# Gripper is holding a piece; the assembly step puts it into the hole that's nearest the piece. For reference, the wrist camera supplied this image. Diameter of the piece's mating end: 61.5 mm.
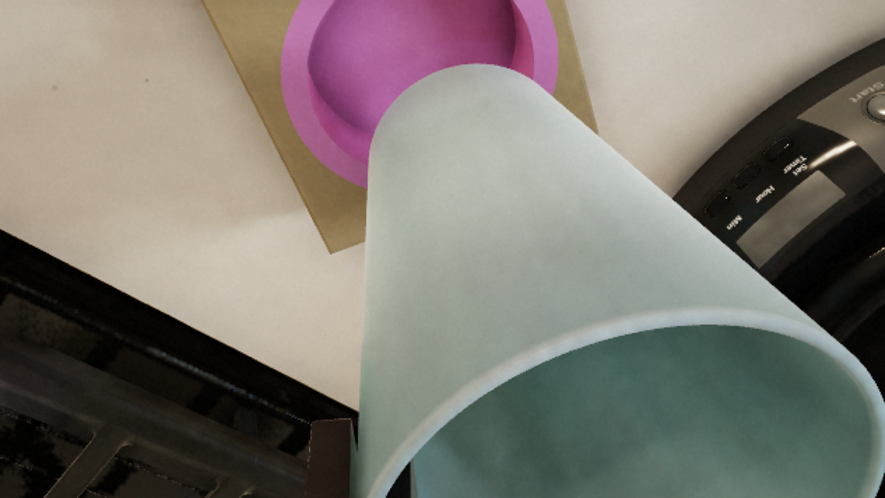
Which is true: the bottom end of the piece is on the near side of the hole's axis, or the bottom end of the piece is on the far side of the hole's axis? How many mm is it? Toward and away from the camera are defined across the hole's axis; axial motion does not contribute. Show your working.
Leading end at (466, 154), hole at (422, 75)
Gap along the axis ≈ 25.3 mm
Pushed straight in, it lands at (452, 115)
Its miss has a component of 48.1 px to the far side
Scale that way ≈ 3.07 px/mm
Offset = 48.1 / 3.07 = 15.7 mm
=> 15.7 mm to the far side
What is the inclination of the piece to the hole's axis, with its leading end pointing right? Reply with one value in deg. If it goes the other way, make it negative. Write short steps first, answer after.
Leading end at (466, 154)
50 mm back along its center line: (510, 255)
If it were straight, that would be at (504, 254)
The difference has a component of 5.0 px right
At about 4.29 px/mm, that's 5.0 / 4.29 = 1.2 mm
Its rear end leans asin(1.2 / 50) = 1° that way, so its leading end points left
=> -1
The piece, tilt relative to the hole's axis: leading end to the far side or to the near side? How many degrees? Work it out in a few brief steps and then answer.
Leading end at (466, 154)
50 mm back along its center line: (510, 255)
If it were straight, that would be at (504, 254)
The difference has a component of 2.6 px to the far side
At about 3.43 px/mm, that's 2.6 / 3.43 = 0.8 mm
Its rear end leans asin(0.8 / 50) = 1° that way, so its leading end points to the near side
=> 1° to the near side
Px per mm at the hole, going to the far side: 3.2
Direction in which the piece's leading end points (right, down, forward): [-0.18, -0.56, 0.81]
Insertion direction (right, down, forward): [-0.16, -0.56, 0.82]
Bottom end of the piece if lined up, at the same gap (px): (435, 112)
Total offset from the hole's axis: 16.2 mm
